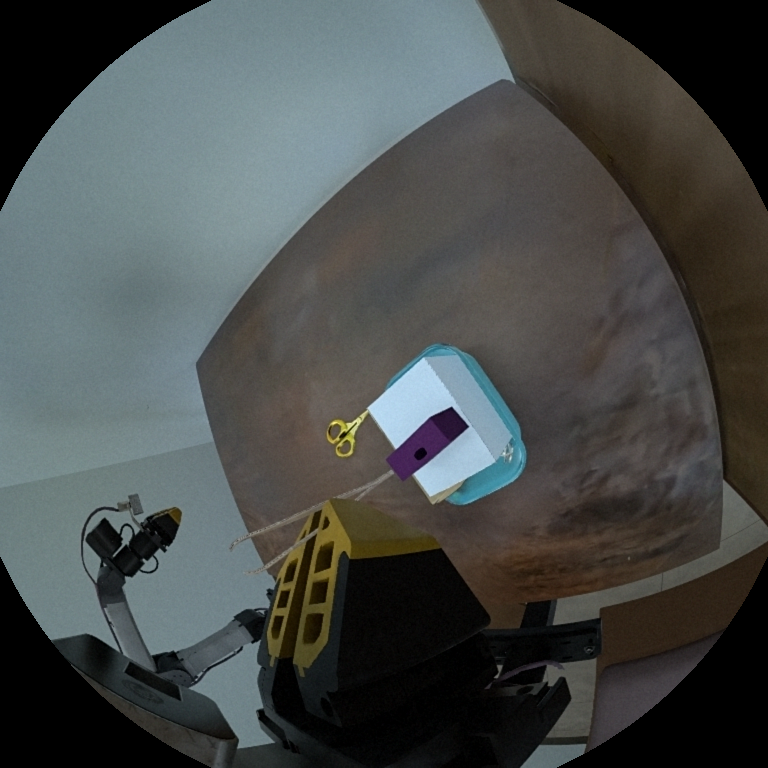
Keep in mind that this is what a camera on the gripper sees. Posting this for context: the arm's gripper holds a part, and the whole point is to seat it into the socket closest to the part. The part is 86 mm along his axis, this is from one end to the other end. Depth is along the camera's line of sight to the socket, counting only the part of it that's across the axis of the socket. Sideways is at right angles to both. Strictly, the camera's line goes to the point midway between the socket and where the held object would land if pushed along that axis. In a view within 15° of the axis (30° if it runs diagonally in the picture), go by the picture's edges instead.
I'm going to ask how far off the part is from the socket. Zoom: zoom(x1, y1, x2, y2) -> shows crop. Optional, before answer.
zoom(330, 390, 450, 510)
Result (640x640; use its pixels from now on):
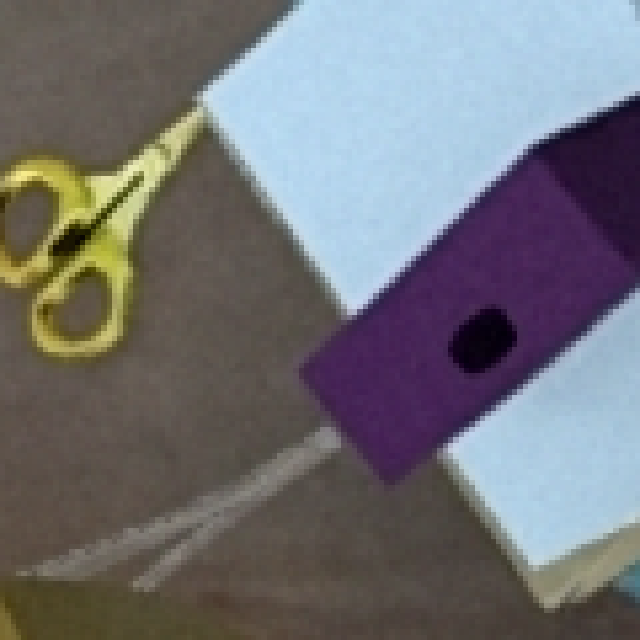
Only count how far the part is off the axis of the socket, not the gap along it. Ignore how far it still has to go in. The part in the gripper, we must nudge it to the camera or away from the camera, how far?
Away from the camera, 4 mm.
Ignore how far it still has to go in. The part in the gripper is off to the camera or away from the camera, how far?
To the camera, 4 mm.
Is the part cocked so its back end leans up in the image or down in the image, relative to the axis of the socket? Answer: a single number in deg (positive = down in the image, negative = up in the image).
0
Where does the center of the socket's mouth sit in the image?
(482, 341)
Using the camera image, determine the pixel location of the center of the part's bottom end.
(328, 441)
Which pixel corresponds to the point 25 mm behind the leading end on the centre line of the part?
(159, 548)
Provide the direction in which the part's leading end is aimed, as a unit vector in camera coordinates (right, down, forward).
[0.57, -0.12, 0.82]
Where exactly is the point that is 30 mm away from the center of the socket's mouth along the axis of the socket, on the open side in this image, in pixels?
(344, 432)
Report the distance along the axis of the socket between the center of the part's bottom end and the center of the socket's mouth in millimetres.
37 mm
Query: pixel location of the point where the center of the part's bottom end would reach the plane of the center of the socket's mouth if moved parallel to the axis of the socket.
(505, 324)
